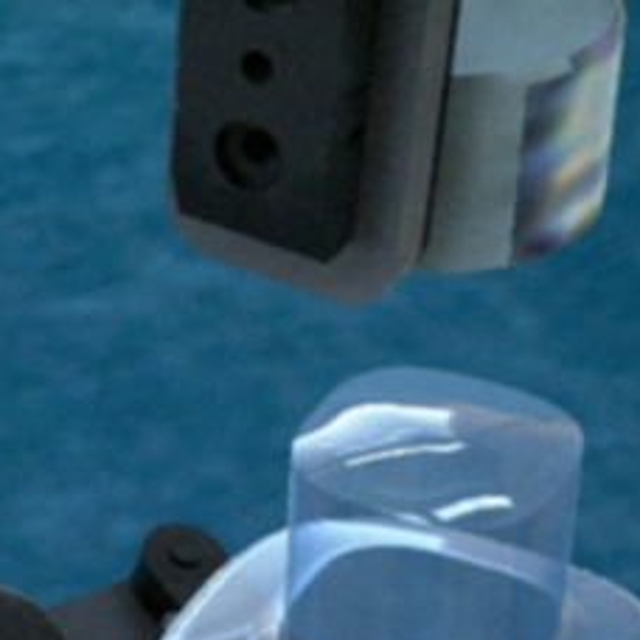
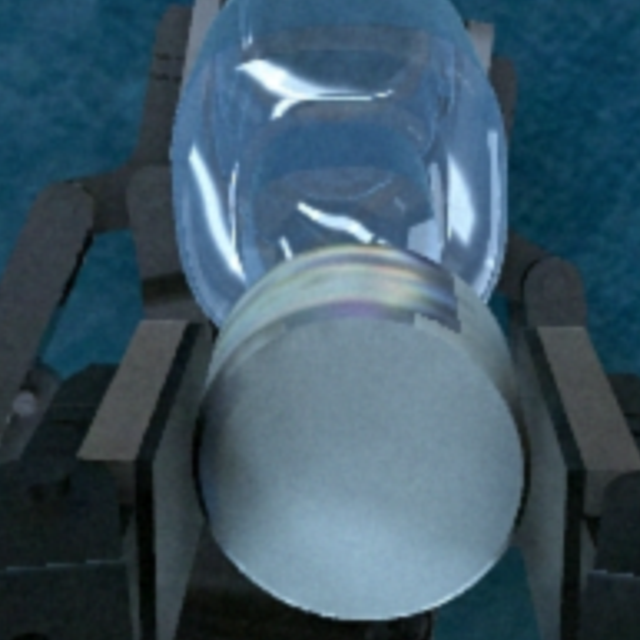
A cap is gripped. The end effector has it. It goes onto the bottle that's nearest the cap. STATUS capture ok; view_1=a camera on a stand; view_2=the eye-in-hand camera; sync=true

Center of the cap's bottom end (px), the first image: (411, 181)
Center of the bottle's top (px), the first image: (437, 443)
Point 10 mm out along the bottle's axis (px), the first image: (444, 354)
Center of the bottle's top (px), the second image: (341, 265)
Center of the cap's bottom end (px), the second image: (361, 390)
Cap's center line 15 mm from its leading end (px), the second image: (361, 457)
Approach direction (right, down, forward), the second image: [0.02, -0.27, 0.96]
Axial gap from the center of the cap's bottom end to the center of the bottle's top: 28.4 mm
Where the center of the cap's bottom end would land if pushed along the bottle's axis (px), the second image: (356, 291)
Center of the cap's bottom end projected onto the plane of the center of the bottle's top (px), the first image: (395, 442)
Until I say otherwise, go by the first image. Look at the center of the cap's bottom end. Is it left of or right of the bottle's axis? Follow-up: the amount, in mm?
Left, 4.1 mm
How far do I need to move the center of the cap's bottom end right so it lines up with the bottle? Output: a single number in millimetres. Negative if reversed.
+4.1
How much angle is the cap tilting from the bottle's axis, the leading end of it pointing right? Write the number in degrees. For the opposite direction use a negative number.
-0.4
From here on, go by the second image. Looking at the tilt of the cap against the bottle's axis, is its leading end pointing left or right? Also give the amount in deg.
Right, 1.2°
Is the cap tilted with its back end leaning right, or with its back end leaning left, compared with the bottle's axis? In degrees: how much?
Left, 1.2°
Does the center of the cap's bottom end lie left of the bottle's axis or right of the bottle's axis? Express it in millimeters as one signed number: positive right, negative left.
+1.8
